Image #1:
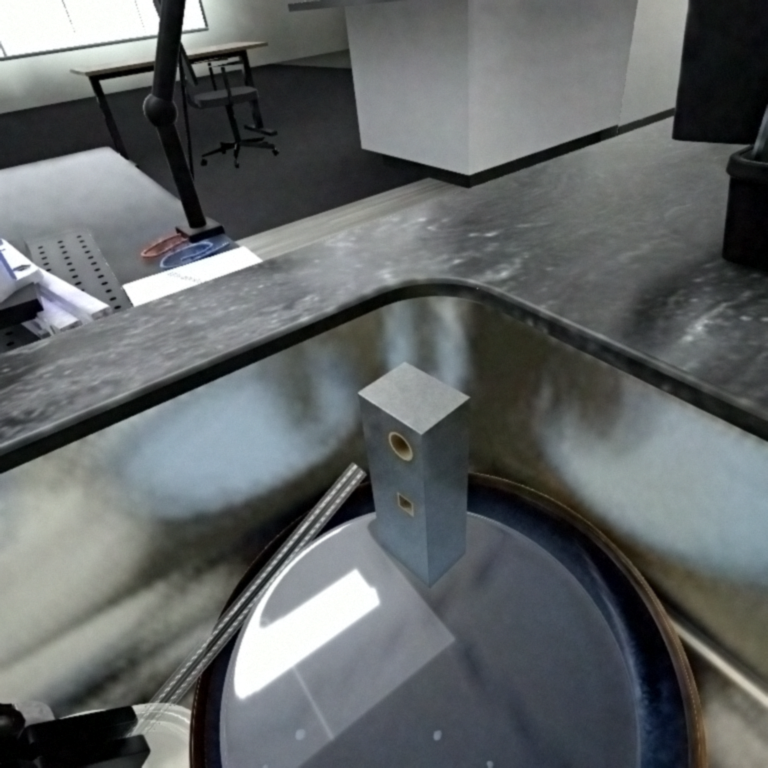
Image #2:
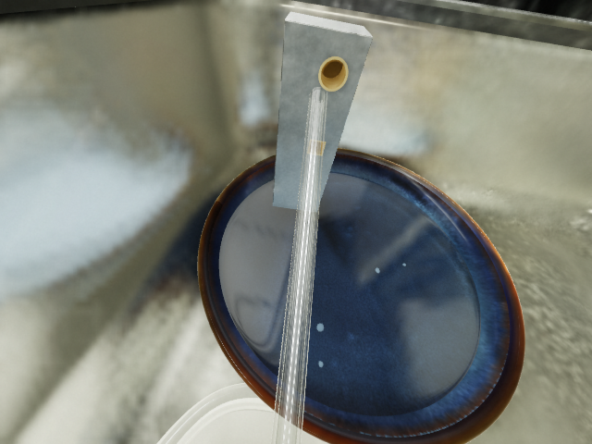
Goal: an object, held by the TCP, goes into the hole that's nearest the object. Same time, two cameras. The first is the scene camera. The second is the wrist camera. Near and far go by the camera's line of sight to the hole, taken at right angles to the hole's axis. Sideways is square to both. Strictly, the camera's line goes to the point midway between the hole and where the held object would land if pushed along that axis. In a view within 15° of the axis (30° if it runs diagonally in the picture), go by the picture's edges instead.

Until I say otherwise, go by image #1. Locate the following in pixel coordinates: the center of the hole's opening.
(400, 446)
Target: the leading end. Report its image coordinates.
(359, 468)
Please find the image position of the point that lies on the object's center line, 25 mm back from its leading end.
(319, 515)
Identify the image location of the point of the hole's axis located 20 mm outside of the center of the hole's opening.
(365, 473)
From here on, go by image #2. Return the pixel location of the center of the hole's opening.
(333, 74)
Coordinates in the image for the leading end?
(318, 94)
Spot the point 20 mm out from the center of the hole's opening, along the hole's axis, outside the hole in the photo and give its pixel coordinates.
(335, 89)
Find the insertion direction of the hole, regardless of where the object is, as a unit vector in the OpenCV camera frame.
[0.07, -0.77, 0.64]
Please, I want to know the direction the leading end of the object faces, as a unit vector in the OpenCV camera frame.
[0.11, -0.95, 0.31]
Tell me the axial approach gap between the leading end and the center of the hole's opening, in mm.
18
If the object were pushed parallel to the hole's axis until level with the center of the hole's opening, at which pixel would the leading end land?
(318, 81)
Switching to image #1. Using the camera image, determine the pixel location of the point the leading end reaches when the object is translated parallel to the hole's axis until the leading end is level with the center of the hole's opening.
(390, 445)
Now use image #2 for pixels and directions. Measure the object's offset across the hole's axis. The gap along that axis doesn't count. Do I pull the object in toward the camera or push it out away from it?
Pull it in toward the camera, 1 mm.
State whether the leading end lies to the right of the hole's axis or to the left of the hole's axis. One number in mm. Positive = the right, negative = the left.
-7
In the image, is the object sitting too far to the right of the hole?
No
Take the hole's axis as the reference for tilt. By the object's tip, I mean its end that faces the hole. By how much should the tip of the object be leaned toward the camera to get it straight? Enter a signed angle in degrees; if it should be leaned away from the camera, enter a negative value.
-21°
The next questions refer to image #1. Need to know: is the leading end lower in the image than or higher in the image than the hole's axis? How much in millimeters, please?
3 mm higher
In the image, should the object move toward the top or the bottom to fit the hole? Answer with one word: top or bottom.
bottom
